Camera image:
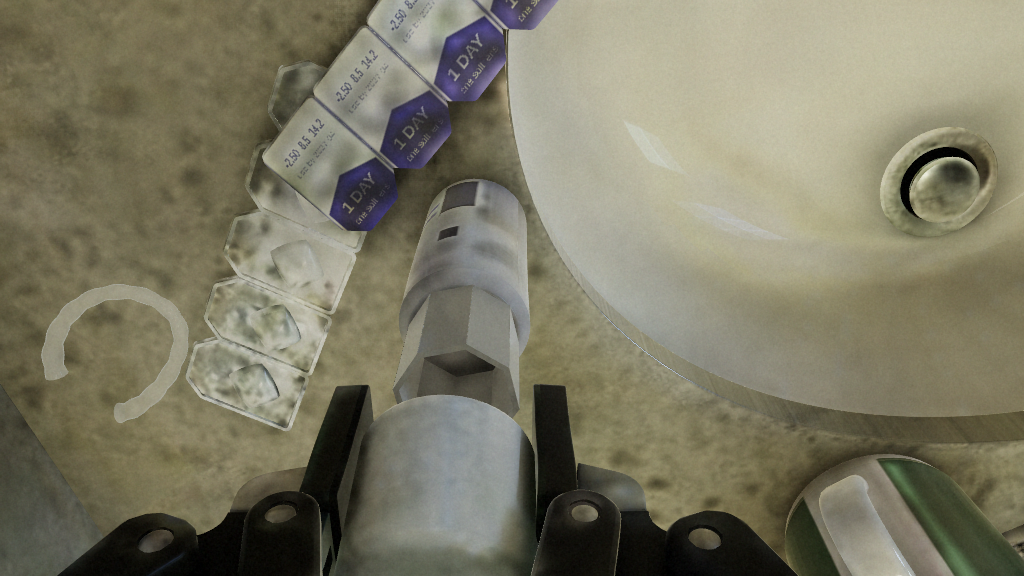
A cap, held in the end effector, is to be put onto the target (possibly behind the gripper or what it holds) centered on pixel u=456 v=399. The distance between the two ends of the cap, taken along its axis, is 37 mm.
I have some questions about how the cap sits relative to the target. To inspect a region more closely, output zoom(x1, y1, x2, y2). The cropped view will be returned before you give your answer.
zoom(250, 166, 660, 576)
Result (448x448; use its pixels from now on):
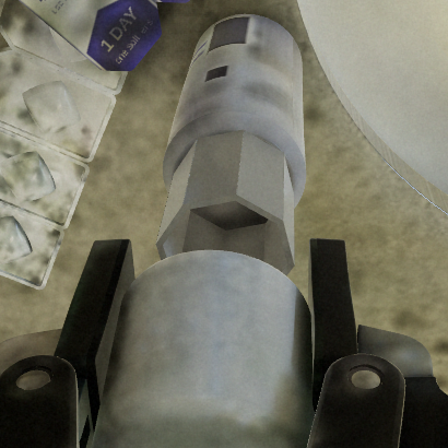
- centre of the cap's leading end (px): (216, 318)
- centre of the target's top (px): (225, 255)
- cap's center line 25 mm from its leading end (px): (204, 424)
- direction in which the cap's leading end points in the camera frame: [0.01, -0.50, 0.87]
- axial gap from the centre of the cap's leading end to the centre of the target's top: 28.3 mm
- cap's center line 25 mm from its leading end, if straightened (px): (205, 414)
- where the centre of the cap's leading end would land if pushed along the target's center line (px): (226, 237)

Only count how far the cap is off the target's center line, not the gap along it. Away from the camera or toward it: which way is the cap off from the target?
toward

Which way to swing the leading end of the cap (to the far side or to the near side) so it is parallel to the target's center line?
far side

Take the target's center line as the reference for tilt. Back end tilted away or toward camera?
away
